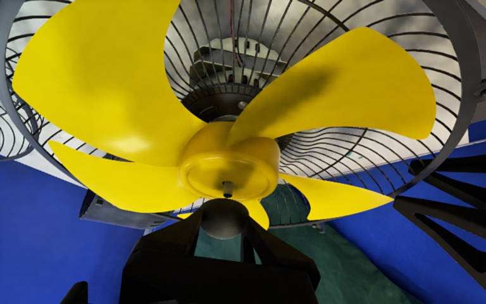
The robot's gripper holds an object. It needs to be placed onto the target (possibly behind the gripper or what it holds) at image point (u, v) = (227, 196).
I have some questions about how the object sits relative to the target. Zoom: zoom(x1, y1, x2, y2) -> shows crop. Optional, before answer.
zoom(150, 180, 250, 280)
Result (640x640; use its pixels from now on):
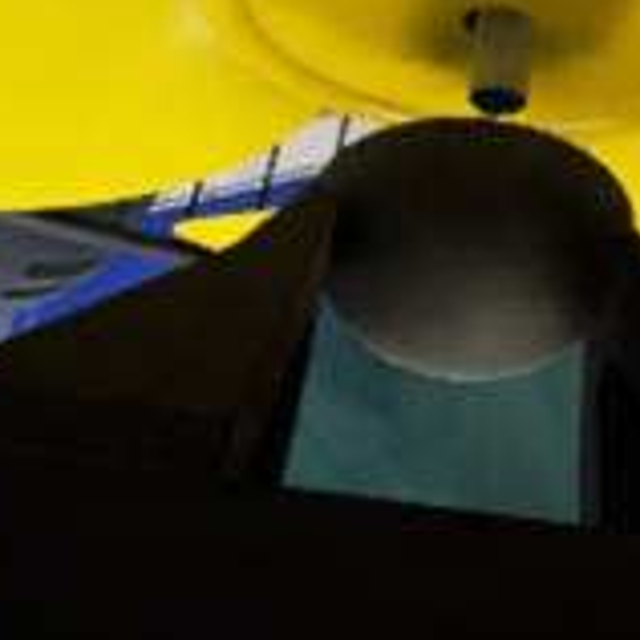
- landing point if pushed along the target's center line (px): (482,125)
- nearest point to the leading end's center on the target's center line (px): (488,204)
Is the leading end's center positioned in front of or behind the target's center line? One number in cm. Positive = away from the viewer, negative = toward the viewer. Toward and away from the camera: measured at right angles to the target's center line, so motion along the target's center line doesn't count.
0.58
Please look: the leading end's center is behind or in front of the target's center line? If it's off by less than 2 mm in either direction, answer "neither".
behind
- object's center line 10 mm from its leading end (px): (464,299)
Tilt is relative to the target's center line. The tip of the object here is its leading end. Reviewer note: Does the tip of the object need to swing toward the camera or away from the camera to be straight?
The tip needs to swing 16° toward the camera.
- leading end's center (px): (472,222)
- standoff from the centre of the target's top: 1.18 cm
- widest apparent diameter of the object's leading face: 326 px
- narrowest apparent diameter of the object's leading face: 195 px
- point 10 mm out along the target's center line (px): (489,189)
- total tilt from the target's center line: 16°
